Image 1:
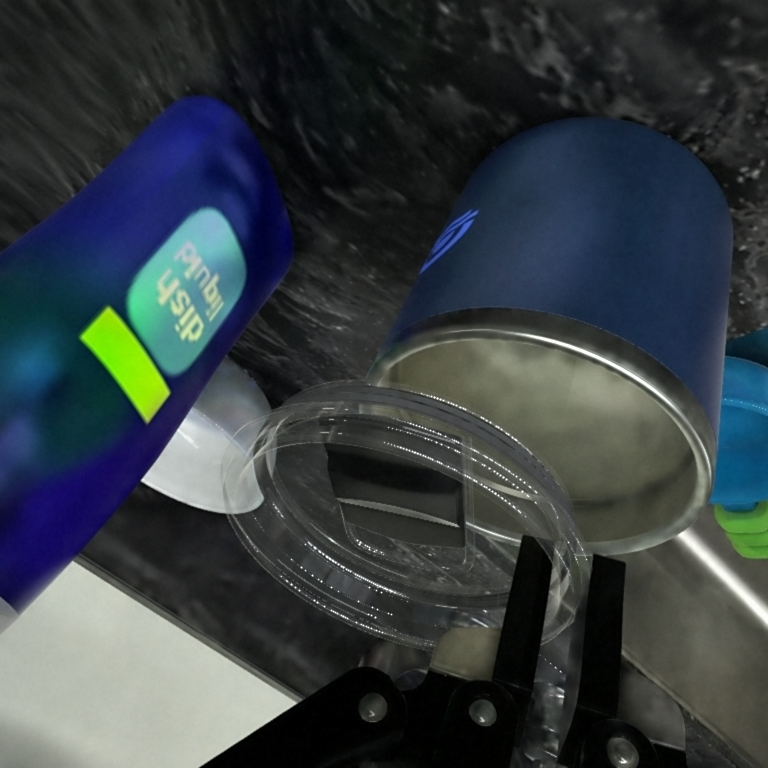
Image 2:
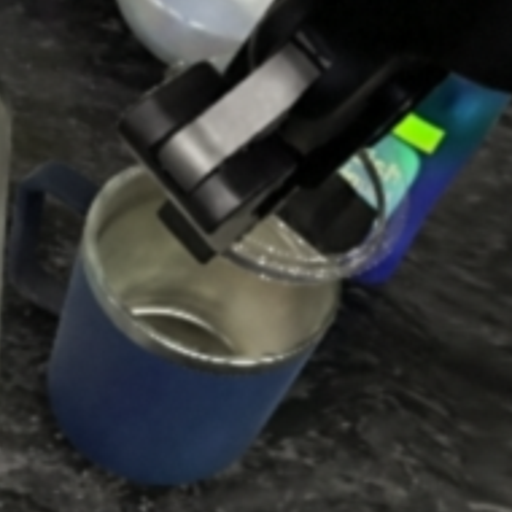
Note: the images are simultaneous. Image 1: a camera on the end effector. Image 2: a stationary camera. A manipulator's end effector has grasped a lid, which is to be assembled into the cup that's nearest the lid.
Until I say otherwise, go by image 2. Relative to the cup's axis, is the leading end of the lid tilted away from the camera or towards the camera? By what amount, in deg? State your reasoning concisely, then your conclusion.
If it were straight, the lid would be seen about 47° from end-on
It's seen about 44° from end-on
Its tail end leans 47 - 44 = 3° towards the camera, so its leading end points away from the camera
=> Away, 3°
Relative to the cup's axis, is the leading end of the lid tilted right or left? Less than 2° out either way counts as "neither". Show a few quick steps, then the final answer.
Leading end at (274, 186)
10 mm back along its center line: (284, 168)
If it were straight, that would be at (283, 166)
The difference has a component of 1.9 px right
At about 3.02 px/mm, that's 1.9 / 3.02 = 0.6 mm
Its tail end leans asin(0.6 / 10) = 3° that way, so its leading end points left
=> Left
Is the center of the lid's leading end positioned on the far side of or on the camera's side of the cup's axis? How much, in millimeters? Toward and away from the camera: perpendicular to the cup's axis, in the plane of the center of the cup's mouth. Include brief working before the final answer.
Image 2: leading end at (274, 186), cup at (221, 252)
Image 1: leading end at (411, 497), cup at (519, 461)
Let g be the gap along the axis, d the offset away from image 2's camera, and s the offset to the right in image 2
s ≈ 6.7 mm
In image 2 it looks 28.4 mm out along the axis: 0.67 g + 0.75 d - 0.01 s = 28.4
In image 1 it looks -22.9 mm across the axis (right is positive): -0.91 d - 0.42 s = -22.9
Solving: g = 17.8 mm, d = 22.1 mm
=> Far side, 22.1 mm
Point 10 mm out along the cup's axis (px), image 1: (510, 493)
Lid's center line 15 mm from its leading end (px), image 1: (392, 547)
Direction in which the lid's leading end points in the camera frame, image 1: [0.33, -0.67, 0.67]
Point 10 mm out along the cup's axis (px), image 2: (229, 234)
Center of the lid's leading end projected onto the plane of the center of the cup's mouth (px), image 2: (258, 219)
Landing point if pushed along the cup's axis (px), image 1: (433, 441)
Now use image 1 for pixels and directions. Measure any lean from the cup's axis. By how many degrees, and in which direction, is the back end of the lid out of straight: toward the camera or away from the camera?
5°, toward the camera
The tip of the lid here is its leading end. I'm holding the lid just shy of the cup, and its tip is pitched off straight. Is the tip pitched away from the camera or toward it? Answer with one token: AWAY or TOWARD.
AWAY
